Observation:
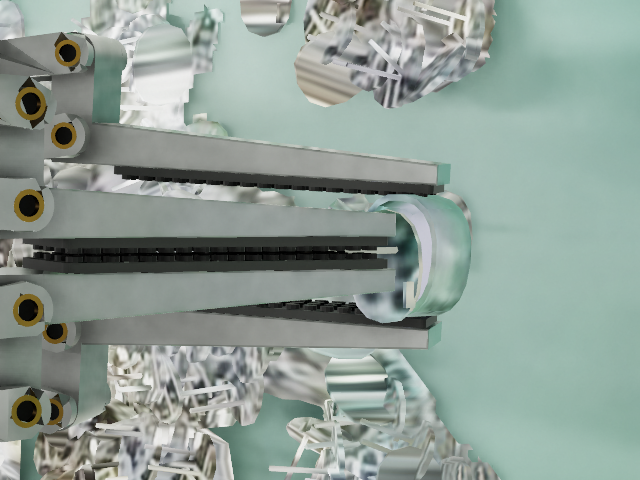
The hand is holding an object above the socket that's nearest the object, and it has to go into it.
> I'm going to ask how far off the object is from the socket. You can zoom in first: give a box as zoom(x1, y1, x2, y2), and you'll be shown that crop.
zoom(280, 160, 510, 390)
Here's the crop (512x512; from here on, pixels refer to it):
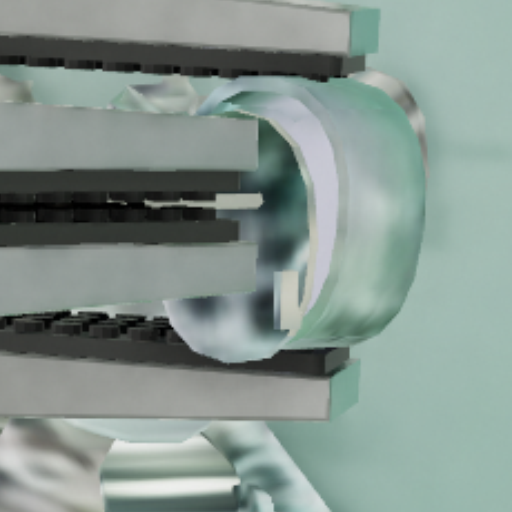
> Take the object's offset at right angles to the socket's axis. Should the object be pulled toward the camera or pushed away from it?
pushed
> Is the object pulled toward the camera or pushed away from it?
pulled
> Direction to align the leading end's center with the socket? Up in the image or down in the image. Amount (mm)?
2.3 mm up
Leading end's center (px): [238, 236]
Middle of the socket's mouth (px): [257, 212]
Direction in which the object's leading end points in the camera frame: [0.69, -0.02, 0.72]
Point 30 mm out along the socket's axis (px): [47, 216]
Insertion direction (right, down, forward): [0.68, -0.01, 0.73]
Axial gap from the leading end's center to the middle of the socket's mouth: 12.5 mm
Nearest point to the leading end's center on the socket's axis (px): [172, 213]
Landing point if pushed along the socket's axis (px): [324, 234]
